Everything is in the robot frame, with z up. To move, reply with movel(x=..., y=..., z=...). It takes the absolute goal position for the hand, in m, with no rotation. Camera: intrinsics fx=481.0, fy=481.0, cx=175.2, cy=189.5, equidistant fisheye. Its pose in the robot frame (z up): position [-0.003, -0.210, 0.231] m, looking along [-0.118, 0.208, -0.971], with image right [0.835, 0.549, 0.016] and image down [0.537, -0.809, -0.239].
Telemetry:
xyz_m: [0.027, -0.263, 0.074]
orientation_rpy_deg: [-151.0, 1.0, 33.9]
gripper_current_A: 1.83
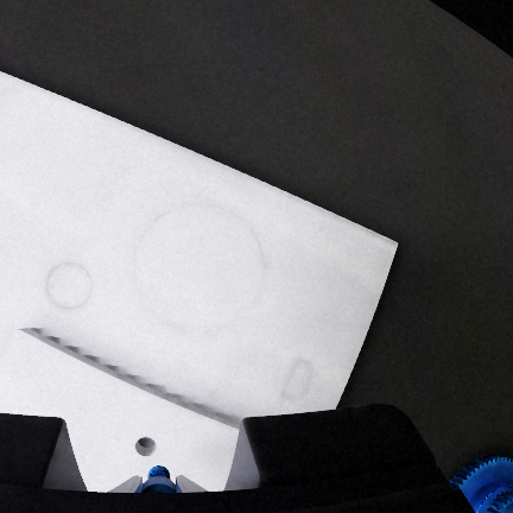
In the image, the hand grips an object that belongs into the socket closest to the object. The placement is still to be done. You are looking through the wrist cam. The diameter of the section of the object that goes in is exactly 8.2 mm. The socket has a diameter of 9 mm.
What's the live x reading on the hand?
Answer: 0.027
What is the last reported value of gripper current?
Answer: 1.83 A
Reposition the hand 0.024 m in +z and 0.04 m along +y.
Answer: movel(x=0.027, y=-0.223, z=0.098)
